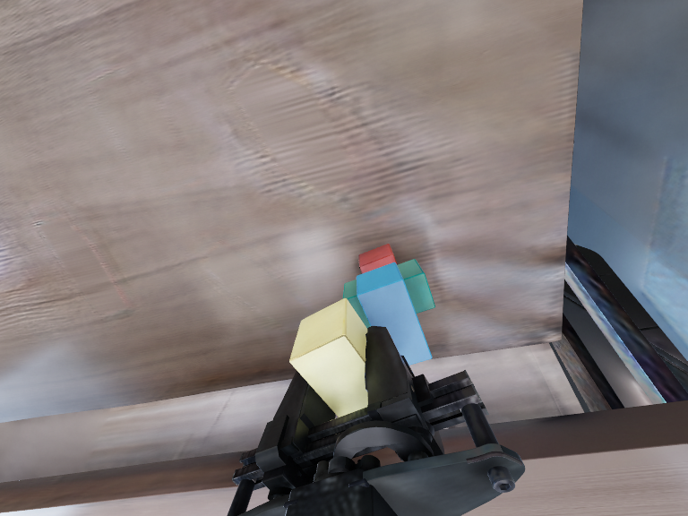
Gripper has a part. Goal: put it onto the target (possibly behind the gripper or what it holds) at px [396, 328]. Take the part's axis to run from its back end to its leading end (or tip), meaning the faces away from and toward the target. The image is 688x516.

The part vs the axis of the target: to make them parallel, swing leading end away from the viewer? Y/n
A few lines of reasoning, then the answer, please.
If it were straight, the part would be seen about 40° from end-on
It's seen about 43° from end-on
Its back end leans 43 - 40 = 3° away from the viewer, so its leading end points toward the viewer
=> yes
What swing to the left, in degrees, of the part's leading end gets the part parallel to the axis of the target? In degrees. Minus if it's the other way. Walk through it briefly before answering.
Leading end at [352, 348]
20 mm back along its center line: [352, 378]
If it were straight, that would be at [351, 377]
The difference has a component of 1.0 px to the right
At about 2.07 px/mm, that's 1.0 / 2.07 = 0.5 mm
Its back end leans asin(0.5 / 20) = 1° that way, so its leading end points to the left
=> -1
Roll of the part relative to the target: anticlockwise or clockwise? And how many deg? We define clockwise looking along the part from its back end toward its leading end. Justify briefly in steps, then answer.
Across its leading end, its midline runs from [330, 358] to [374, 338]
Matched to the target, that would run from [329, 356] to [376, 341]
So it's rolled about 8° anticlockwise
=> anticlockwise, 8°
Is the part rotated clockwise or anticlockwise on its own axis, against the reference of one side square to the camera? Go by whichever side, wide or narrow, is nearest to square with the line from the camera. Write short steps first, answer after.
Across its leading end, its midline runs from [330, 358] to [374, 338]
Square to the camera, that would run from [326, 348] to [377, 348]
So it's rolled about 29° anticlockwise
=> anticlockwise
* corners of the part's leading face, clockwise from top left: [299, 319], [345, 296], [399, 374], [357, 392]
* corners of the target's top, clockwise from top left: [355, 294], [403, 278], [433, 359], [390, 371]
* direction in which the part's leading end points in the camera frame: [0.01, -0.39, 0.92]
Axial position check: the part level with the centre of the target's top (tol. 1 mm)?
no
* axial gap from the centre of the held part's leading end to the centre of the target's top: 16.2 mm
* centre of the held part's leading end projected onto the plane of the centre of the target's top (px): [352, 330]
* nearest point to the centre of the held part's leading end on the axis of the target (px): [400, 346]
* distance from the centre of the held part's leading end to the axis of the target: 26.7 mm
